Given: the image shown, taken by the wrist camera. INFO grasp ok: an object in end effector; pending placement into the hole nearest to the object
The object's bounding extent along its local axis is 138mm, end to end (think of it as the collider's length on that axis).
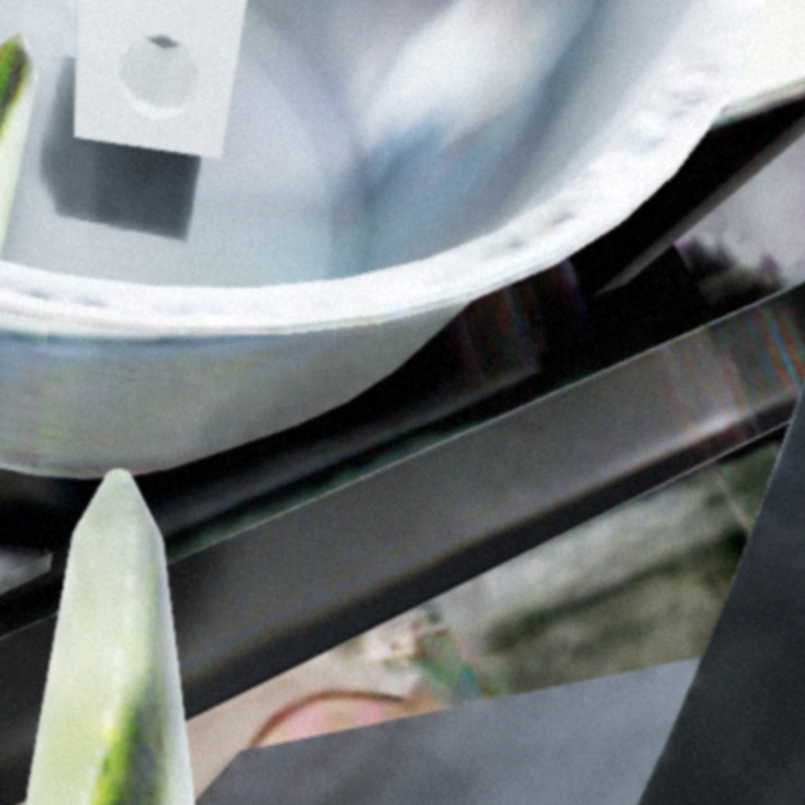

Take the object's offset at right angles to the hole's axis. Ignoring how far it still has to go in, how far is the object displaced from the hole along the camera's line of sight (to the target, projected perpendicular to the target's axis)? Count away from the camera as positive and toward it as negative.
+3.1 mm
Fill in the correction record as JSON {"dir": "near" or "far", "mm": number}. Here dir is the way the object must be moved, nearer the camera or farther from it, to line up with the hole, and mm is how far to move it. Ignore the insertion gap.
{"dir": "near", "mm": 3.1}
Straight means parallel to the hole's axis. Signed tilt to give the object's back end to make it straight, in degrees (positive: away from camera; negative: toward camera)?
+2°
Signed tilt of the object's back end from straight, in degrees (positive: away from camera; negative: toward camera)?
-2°
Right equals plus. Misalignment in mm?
2.1 mm
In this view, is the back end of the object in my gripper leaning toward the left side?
No
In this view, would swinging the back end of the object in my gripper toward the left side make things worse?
No
